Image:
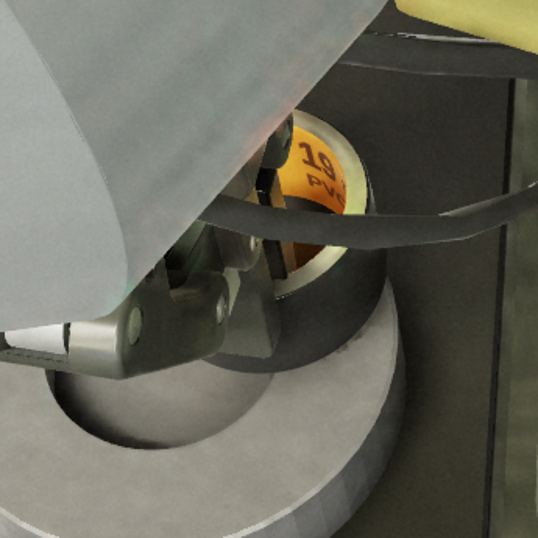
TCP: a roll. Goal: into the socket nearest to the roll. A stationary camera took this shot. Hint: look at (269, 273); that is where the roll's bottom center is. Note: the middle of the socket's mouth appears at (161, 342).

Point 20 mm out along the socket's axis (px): (143, 286)
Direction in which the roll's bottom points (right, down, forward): [0.16, 0.56, 0.81]
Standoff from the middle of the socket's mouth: 1.5 mm
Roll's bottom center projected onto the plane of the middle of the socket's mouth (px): (270, 278)
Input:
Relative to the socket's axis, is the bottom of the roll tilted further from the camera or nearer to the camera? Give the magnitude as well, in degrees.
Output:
Nearer, 0.8°
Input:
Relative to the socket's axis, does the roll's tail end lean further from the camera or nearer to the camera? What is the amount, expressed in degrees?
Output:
Further, 0.8°
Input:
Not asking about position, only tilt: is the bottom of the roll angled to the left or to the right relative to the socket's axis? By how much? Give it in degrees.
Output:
Right, 1.1°
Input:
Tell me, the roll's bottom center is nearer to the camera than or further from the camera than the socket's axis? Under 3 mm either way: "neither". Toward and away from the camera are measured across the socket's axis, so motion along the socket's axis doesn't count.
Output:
Further
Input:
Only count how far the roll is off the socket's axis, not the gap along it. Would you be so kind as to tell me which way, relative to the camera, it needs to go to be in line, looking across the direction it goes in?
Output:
Toward the camera
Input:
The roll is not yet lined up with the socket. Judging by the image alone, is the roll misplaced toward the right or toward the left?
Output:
Toward the right
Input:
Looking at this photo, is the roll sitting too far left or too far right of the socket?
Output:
It's sitting too far right.
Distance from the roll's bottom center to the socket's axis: 25.3 mm
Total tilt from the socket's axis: 1.4°
